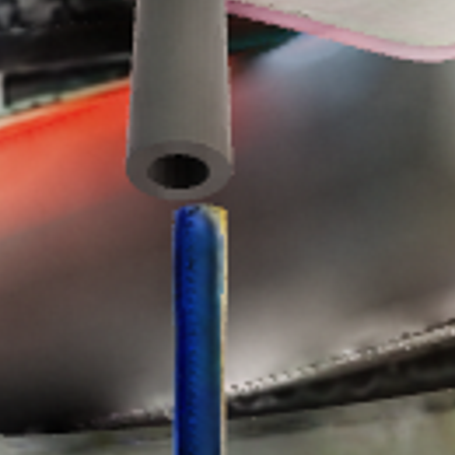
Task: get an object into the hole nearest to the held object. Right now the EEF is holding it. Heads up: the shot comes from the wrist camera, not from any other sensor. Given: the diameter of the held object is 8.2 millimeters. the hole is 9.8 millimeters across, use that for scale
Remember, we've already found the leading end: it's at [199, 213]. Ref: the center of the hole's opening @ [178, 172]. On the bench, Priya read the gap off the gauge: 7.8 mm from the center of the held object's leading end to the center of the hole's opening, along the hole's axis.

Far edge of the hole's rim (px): [178, 189]
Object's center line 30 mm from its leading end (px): [199, 411]
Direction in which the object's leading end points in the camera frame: [0.01, -0.94, 0.33]
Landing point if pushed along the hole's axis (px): [199, 172]
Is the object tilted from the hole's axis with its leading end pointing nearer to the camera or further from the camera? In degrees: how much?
Nearer, 11°
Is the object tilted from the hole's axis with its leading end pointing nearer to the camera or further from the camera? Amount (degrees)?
Nearer, 11°
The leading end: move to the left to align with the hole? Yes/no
Yes
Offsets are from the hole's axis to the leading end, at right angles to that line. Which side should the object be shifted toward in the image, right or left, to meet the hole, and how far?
Left, 3.3 mm
